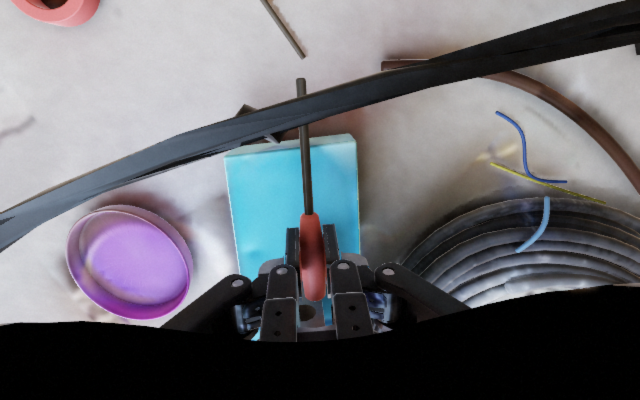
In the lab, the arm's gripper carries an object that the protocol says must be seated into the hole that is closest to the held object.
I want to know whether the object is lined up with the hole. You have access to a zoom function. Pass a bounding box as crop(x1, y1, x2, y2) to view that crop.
crop(220, 190, 370, 340)
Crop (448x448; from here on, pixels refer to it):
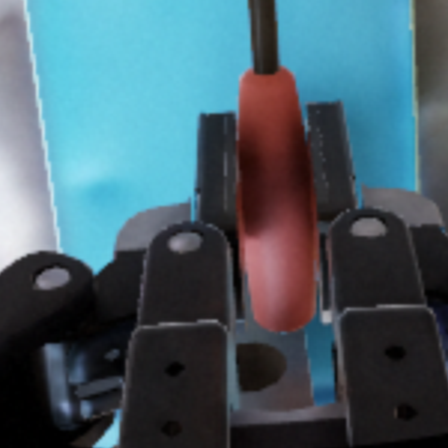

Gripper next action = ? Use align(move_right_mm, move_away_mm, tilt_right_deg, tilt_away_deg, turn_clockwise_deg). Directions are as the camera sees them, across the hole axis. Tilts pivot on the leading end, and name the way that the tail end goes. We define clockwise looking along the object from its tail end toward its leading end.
align(-7.8, -2.8, 0, -1, 0)

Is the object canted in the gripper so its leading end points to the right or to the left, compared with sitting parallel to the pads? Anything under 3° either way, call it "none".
none
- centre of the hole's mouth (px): (247, 366)
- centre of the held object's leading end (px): (284, 320)
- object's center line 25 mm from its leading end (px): (276, 203)
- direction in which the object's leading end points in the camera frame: [0.06, 0.95, 0.31]
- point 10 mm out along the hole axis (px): (243, 322)
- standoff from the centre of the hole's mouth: 7.5 mm
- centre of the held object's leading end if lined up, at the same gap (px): (244, 333)
